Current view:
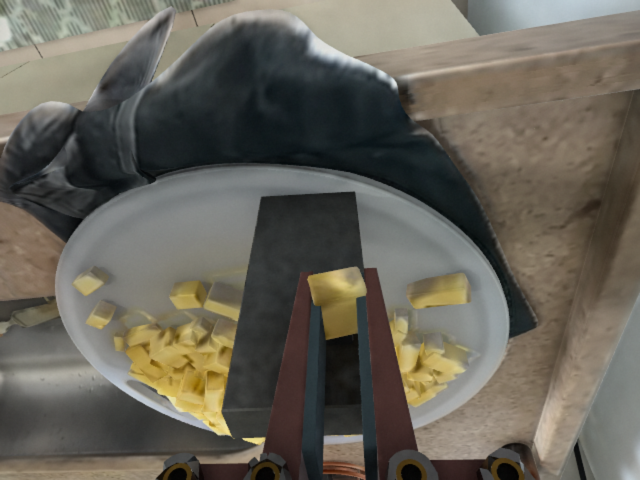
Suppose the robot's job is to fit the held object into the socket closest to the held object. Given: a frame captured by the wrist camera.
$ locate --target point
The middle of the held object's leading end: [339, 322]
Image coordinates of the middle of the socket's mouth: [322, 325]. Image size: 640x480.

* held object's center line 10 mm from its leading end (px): [338, 303]
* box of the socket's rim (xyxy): [291, 306, 353, 347]
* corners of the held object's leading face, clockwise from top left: [310, 313], [358, 303], [369, 332], [318, 342]
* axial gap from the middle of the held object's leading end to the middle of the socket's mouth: 7.4 mm
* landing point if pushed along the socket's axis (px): [339, 335]
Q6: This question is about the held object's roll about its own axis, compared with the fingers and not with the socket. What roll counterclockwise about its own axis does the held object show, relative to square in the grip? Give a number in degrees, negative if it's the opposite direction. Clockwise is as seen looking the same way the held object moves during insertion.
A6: 14
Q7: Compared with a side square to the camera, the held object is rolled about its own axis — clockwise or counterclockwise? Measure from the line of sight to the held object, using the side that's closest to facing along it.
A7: counterclockwise
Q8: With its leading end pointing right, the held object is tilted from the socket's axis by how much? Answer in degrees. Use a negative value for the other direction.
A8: 0
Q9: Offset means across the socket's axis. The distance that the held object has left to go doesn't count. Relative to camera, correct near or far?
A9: Far
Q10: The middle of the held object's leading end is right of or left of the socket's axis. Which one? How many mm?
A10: 6.1 mm right
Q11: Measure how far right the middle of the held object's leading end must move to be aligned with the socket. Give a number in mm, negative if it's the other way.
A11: -6.1
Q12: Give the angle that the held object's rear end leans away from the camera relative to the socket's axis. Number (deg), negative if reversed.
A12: 0
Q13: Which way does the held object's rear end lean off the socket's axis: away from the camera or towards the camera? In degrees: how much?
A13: 0 degrees
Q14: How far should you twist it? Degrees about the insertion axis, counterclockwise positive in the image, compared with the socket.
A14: -12
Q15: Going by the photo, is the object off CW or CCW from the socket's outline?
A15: It's off 12° CCW.
